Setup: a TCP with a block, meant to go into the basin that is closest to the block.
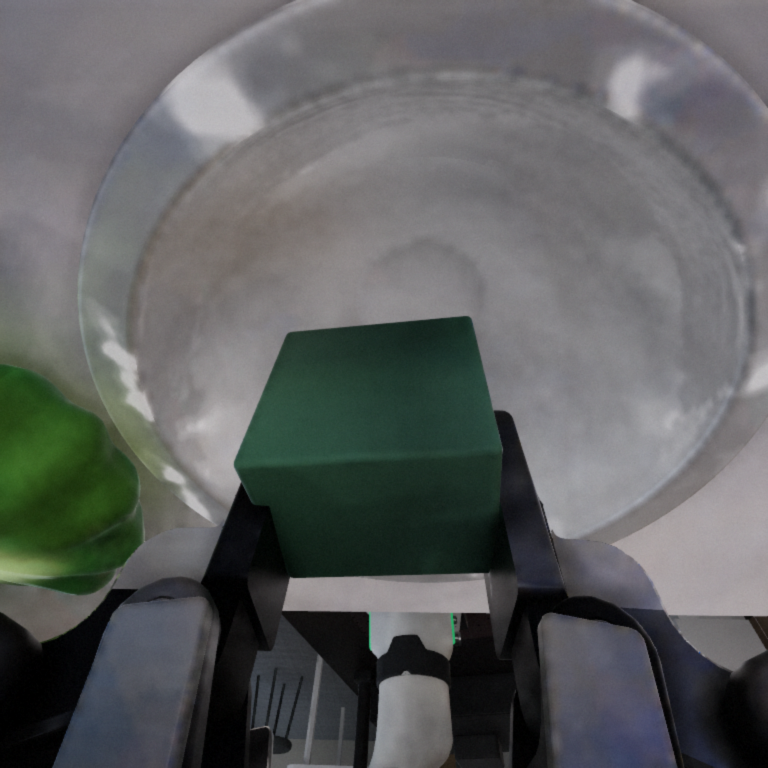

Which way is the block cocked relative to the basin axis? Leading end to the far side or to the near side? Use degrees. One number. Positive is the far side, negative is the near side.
0

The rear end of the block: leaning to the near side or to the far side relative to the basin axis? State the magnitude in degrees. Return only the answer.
0 deg

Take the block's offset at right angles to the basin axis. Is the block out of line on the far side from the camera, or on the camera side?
On the camera side, 17 mm.

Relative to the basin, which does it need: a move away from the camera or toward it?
away

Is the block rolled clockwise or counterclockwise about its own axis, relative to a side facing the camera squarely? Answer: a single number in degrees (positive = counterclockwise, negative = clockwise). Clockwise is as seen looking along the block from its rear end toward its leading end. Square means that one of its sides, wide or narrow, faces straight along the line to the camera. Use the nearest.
10

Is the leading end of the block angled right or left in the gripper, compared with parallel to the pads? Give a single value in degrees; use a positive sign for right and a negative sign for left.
0

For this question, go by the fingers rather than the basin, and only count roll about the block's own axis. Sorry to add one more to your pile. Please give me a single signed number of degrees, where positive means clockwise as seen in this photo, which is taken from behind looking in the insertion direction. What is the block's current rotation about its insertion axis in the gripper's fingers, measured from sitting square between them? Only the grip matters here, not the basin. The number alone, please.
-7

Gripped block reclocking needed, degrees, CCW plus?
-7°
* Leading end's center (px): (386, 383)
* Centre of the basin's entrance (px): (426, 420)
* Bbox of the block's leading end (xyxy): [286, 313, 471, 438]
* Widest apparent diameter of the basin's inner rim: 619 px
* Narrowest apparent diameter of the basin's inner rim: 488 px
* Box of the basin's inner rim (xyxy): [131, 75, 750, 567]
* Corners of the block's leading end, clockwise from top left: (286, 330), (471, 313), (471, 429), (319, 438)
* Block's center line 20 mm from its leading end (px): (382, 450)
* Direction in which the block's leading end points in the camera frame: [0.04, -0.62, 0.79]
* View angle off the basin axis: 43 deg
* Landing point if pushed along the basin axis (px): (387, 367)
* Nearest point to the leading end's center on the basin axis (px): (427, 437)
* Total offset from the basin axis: 19 mm
